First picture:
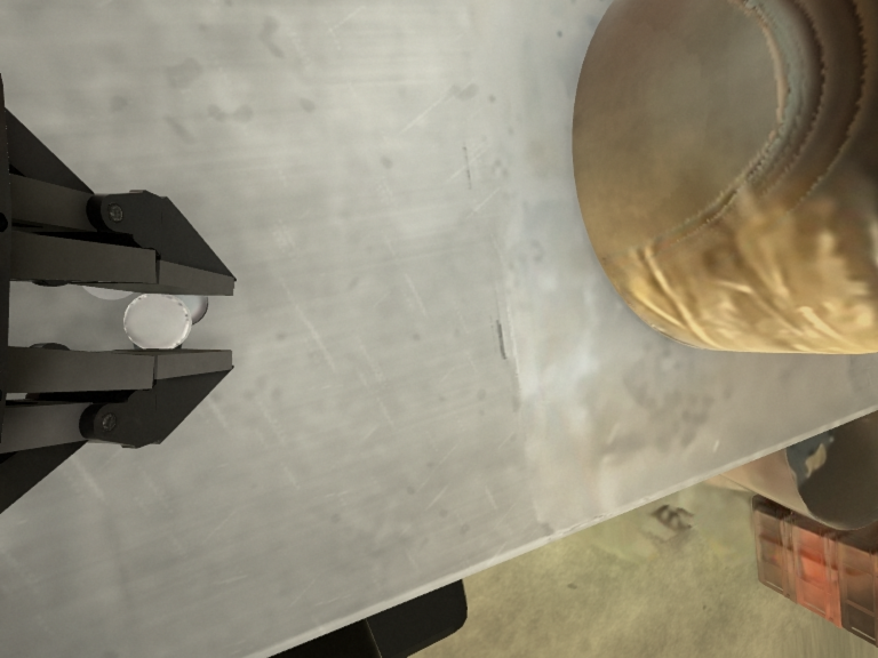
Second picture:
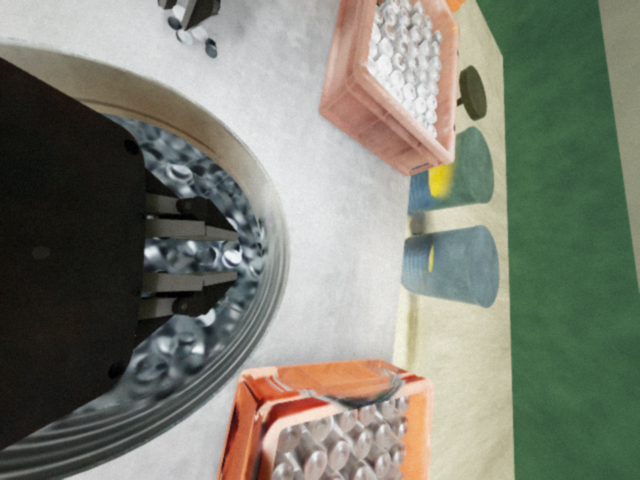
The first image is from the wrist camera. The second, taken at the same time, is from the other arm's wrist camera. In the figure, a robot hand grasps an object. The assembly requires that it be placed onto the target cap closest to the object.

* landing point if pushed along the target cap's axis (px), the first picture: (168, 318)
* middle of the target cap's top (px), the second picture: (184, 36)
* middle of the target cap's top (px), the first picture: (179, 301)
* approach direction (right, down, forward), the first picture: [-0.38, -0.06, 0.92]
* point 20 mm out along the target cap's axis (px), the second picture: (185, 23)
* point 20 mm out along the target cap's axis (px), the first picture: (173, 302)
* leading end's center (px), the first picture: (159, 321)
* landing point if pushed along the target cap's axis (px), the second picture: (181, 30)
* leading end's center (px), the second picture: (181, 14)
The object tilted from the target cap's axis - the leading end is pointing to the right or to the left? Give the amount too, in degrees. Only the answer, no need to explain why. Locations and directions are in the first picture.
right, 5°
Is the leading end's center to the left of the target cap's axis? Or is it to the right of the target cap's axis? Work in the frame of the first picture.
left
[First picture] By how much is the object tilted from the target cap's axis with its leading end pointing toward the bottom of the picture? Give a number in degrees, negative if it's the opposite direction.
1
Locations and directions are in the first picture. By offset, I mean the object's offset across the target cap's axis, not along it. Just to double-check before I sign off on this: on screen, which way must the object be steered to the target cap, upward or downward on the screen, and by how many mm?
Upward, 6.1 mm
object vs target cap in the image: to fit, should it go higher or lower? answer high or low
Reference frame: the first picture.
high
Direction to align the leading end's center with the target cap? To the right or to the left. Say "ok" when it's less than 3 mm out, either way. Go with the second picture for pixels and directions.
right
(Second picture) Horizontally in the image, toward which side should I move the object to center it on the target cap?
The right.
